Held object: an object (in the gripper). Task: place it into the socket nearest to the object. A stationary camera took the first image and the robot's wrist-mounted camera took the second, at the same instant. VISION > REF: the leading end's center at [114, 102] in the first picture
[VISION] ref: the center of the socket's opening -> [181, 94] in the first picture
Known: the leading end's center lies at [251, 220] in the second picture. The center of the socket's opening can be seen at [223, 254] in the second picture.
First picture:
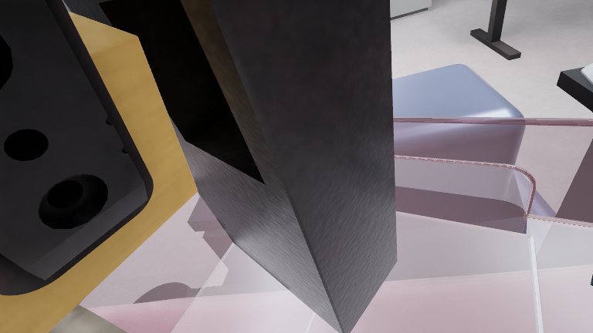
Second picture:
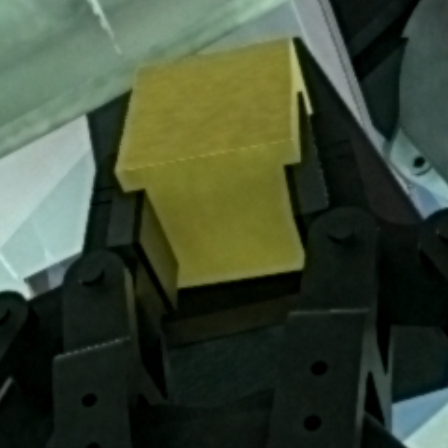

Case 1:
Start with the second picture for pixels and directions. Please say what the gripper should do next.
Tilt the object's back end 11° right and 4° away from the camera, pivoting on its leading end. Roll it 17° counterclockwise, as seen from its back end. Shift the object 7 mm left and 2 mm away from the camera. Then guide it straight in.
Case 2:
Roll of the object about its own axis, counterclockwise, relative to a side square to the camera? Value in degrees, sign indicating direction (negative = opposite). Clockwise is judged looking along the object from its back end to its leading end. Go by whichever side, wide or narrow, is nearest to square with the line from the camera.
-15
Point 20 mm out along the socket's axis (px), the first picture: [88, 148]
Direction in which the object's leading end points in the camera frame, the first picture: [0.51, -0.63, 0.59]
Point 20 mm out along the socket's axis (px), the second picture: [215, 187]
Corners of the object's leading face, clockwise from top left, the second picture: [183, 181], [324, 155], [330, 265], [171, 289]
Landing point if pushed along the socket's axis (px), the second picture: [254, 255]
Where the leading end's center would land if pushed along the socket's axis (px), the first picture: [161, 77]
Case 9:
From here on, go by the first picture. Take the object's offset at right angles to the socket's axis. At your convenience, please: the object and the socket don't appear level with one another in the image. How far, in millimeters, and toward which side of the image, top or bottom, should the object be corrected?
Toward the bottom, 5 mm
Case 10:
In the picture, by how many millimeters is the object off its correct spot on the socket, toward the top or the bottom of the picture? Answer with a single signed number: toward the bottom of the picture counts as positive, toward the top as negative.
-5 mm
